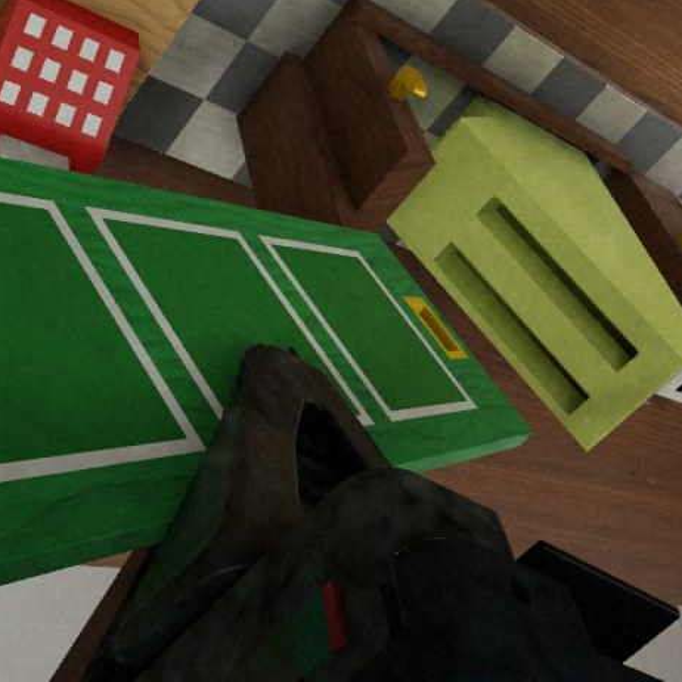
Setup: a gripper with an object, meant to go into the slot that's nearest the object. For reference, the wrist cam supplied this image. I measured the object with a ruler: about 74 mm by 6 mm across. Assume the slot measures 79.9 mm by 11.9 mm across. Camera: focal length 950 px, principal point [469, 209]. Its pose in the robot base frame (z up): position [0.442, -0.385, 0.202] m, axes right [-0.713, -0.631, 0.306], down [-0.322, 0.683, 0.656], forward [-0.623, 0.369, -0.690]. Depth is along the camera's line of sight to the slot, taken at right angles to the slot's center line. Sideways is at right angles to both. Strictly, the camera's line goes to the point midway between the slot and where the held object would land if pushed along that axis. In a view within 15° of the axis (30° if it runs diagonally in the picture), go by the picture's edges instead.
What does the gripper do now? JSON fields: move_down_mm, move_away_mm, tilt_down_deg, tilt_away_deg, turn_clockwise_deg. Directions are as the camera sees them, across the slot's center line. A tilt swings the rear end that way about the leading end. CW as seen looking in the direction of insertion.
{"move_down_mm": 0.7, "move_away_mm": 2.3, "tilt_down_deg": 12, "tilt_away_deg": 6, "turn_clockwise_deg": 1}

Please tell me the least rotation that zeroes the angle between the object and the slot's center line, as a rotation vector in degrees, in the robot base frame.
[-5, -9, 8]

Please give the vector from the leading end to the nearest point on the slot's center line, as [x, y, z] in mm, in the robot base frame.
[0.0, 2.4, 0.0]

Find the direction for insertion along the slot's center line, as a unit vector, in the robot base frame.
[-0.83, 0.00, -0.56]

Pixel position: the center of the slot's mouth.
[554, 281]

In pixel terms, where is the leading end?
[444, 334]

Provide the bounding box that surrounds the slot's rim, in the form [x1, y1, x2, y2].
[474, 194, 639, 372]

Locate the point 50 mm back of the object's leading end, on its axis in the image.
[351, 333]

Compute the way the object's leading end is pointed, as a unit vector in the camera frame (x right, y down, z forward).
[0.41, 0.13, 0.90]

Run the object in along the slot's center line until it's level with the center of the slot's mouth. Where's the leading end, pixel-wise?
[558, 277]
